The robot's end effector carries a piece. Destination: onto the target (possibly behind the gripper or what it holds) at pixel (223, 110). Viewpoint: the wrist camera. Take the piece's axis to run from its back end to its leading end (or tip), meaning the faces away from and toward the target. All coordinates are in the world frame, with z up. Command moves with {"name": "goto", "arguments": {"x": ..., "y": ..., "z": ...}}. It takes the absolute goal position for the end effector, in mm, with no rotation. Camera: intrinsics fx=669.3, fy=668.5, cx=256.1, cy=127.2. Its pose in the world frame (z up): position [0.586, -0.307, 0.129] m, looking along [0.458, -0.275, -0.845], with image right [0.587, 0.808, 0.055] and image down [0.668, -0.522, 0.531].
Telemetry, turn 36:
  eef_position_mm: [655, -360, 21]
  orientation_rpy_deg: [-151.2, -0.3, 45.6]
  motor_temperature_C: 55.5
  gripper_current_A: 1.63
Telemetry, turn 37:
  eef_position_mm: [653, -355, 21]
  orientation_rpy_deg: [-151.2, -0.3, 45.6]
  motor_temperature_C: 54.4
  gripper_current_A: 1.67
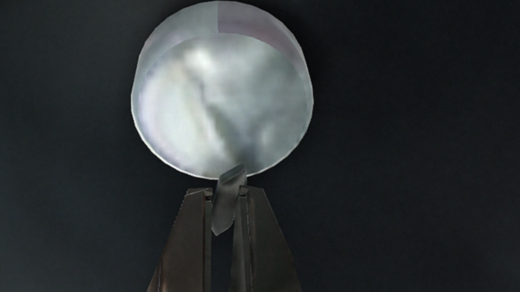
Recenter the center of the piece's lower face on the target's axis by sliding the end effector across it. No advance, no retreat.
{"name": "goto", "arguments": {"x": 639, "y": -345, "z": 21}}
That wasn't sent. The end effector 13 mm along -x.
{"name": "goto", "arguments": {"x": 640, "y": -355, "z": 21}}
